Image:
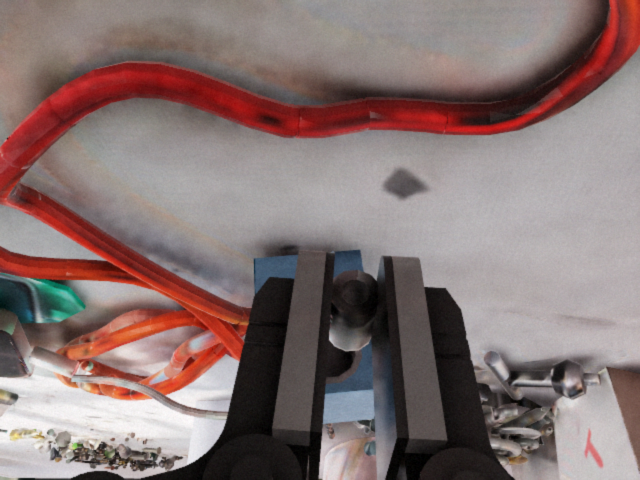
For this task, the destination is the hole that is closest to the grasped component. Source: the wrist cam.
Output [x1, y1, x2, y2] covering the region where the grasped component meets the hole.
[250, 220, 480, 450]
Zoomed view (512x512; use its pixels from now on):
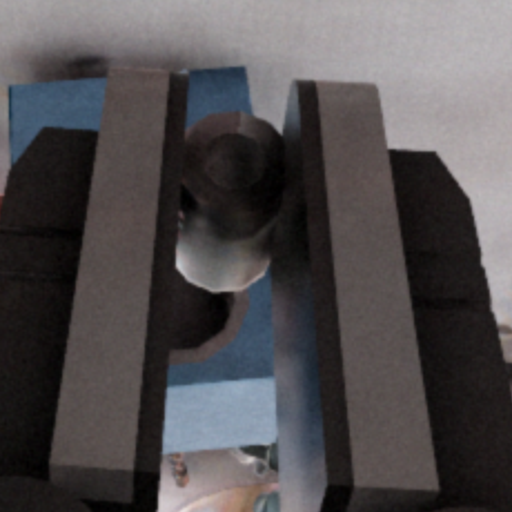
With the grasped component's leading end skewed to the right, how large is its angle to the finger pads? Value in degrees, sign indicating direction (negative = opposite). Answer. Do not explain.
0
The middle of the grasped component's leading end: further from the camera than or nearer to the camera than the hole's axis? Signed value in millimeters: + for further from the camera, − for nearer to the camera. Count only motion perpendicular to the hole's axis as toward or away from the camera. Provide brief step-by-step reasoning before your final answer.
Leading end at (220, 250), hole at (175, 292)
Gap along the axis ≈ 25.5 mm
Pushed straight in, it lands at (211, 335)
Its miss has a component of 40.2 px nearer to the camera
Scale that way ≈ 8.14 px/mm
Offset = 40.2 / 8.14 = 4.9 mm
Final answer: -4.9
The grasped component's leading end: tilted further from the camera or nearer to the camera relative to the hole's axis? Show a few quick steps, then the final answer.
If it were straight, the grasped component would be seen about 23° from end-on
It's seen about 27° from end-on
Its tail end leans 27 - 23 = 4° further from the camera, so its leading end points nearer to the camera
Final answer: Nearer
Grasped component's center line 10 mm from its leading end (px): (227, 200)
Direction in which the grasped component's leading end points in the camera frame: [-0.02, 0.60, 0.80]
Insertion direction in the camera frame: [0.01, 0.55, 0.84]
